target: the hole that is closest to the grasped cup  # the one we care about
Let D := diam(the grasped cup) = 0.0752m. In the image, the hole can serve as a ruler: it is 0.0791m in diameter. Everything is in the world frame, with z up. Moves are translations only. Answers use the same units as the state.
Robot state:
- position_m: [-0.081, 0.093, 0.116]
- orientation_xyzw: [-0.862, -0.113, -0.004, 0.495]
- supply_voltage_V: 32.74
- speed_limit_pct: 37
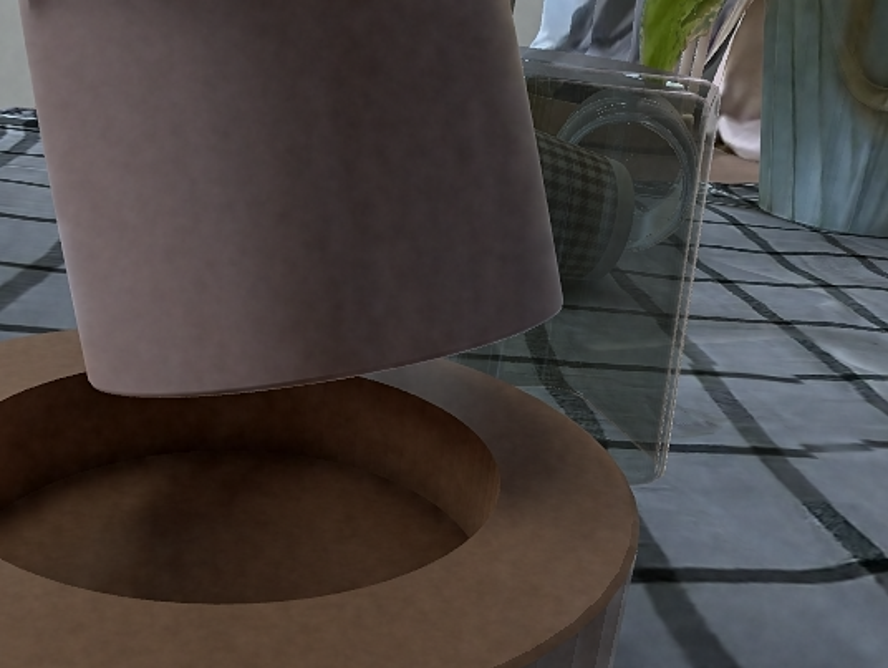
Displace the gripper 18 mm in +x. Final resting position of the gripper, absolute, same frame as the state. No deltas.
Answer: [-0.063, 0.093, 0.116]
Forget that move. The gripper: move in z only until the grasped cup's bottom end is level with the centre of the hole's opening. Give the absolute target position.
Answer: [-0.081, 0.093, 0.102]
